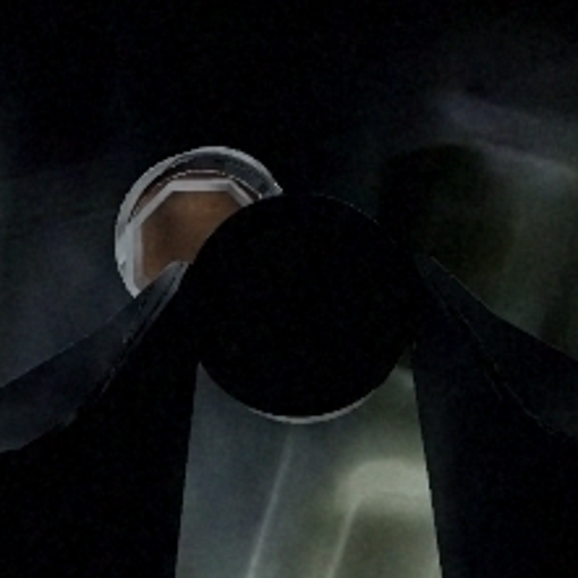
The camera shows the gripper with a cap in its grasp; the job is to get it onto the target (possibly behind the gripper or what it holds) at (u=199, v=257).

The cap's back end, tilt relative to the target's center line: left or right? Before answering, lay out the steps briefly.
Leading end at [301, 319]
10 mm back along its center line: [299, 310]
If it were straight, that would be at [305, 331]
The difference has a component of 5.6 px left
At about 6.03 px/mm, that's 5.6 / 6.03 = 0.9 mm
Its back end leans asin(0.9 / 10) = 5° that way, so its leading end points right
=> left
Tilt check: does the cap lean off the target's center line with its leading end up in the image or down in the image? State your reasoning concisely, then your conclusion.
Leading end at [301, 319]
10 mm back along its center line: [299, 310]
If it were straight, that would be at [305, 331]
The difference has a component of 20.5 px up in the image
At about 5.89 px/mm, that's 20.5 / 5.89 = 3.5 mm
Its back end leans asin(3.5 / 10) = 20° that way, so its leading end points down in the image
=> down
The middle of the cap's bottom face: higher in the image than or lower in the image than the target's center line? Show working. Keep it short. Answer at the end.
Leading end at [301, 319], target at [199, 257]
Gap along the axis ≈ 19.0 mm
Pushed straight on, it lands at [294, 299]
Its miss has a component of 42.6 px down in the image
Scale that way ≈ 5.02 px/mm
Offset = 42.6 / 5.02 = 8.5 mm
=> lower
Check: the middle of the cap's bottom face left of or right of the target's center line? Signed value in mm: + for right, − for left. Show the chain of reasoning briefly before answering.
Leading end at [301, 319], target at [199, 257]
Gap along the axis ≈ 19.0 mm
Pushed straight on, it lands at [294, 299]
Its miss has a component of 94.8 px right
Scale that way ≈ 5.1 px/mm
Offset = 94.8 / 5.1 = 18.6 mm
=> +18.6
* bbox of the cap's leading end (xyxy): [198, 218, 405, 422]
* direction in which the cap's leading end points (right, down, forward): [0.04, 0.31, 0.95]
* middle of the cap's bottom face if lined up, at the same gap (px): [195, 272]
